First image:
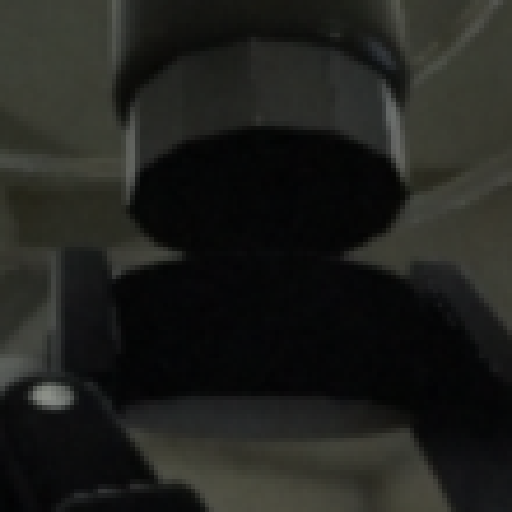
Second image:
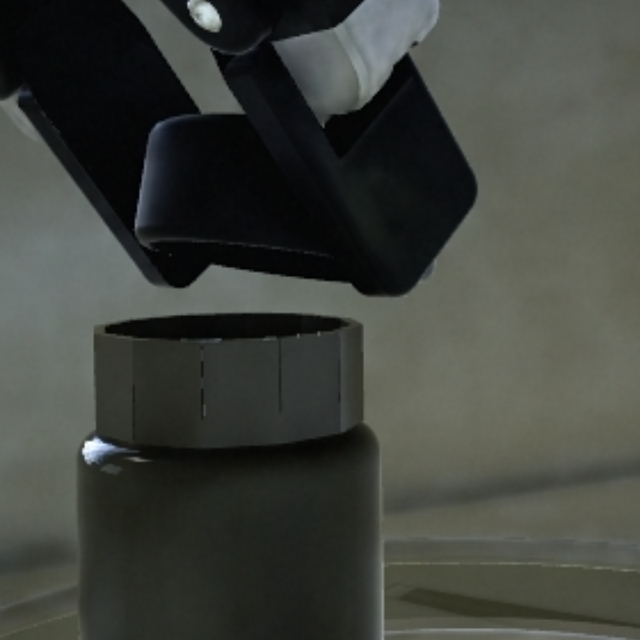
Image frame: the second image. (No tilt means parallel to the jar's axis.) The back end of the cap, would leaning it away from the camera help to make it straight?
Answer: No
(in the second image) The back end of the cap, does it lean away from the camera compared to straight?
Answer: Yes
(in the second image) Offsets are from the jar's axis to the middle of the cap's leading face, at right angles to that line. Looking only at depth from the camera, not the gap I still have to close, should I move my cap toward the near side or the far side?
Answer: Toward the near side.
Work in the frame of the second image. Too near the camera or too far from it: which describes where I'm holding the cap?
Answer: Too far from it.
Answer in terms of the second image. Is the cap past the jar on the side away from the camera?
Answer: Yes
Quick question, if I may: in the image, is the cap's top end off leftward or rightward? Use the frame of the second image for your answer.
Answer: It is off 9° rightward.
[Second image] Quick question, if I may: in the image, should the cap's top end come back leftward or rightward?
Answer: It should come back 9° leftward.
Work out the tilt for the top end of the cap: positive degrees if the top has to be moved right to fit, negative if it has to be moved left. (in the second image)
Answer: -9°
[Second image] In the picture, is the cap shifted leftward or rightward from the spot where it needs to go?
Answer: It's shifted rightward.
